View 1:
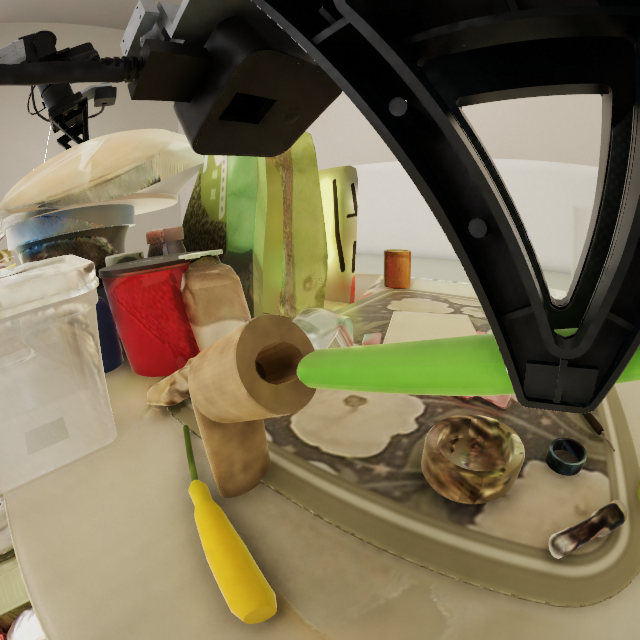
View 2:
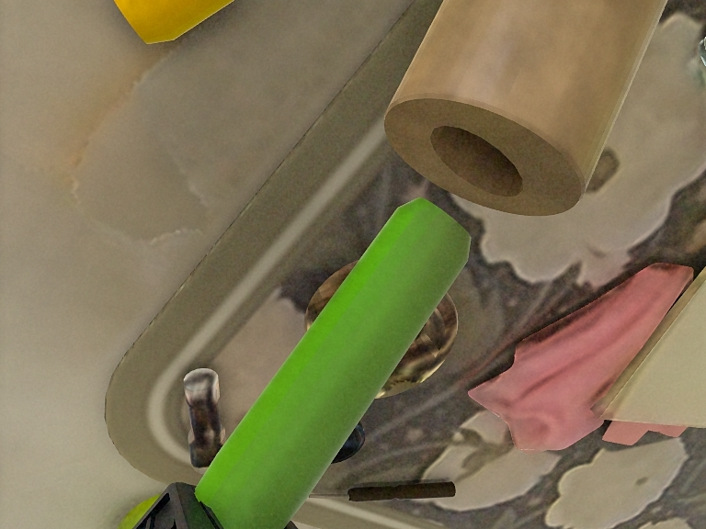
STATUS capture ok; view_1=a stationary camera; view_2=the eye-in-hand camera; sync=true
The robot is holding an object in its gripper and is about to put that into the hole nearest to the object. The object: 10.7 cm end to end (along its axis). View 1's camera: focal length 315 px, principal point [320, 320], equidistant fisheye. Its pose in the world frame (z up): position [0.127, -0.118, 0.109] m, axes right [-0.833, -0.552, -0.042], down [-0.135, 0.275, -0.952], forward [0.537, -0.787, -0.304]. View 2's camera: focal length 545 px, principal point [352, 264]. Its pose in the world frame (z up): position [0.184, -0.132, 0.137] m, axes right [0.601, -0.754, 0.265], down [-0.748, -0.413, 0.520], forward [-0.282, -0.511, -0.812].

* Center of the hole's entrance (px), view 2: [476, 163]
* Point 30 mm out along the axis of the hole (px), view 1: [359, 332]
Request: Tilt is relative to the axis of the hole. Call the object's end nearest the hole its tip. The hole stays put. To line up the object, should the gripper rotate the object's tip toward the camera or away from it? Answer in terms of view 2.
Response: Rotate the tip 9° away from the camera.
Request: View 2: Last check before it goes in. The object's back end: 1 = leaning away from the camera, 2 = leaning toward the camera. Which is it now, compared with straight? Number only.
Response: 1
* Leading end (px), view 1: [311, 368]
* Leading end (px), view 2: [445, 218]
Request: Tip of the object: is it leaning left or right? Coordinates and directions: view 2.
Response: Right.
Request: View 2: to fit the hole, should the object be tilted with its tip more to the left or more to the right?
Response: left
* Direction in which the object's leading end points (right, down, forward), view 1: [-0.73, 0.10, 0.67]
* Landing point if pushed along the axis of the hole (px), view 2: [465, 175]
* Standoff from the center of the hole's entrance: 8 mm
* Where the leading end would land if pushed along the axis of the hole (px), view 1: [294, 373]
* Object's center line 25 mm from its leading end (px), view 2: [351, 351]
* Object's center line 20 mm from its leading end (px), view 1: [371, 367]
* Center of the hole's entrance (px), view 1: [281, 362]
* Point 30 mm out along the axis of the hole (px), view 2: [387, 350]
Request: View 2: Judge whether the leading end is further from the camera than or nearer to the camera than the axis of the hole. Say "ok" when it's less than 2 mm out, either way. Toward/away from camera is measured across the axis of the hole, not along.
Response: Further
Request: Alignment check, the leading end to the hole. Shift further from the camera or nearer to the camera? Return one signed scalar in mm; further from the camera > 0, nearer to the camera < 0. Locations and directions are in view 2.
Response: -6
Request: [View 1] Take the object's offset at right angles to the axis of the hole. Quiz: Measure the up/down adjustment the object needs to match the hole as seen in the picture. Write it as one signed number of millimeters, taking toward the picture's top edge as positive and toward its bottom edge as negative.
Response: +4 mm
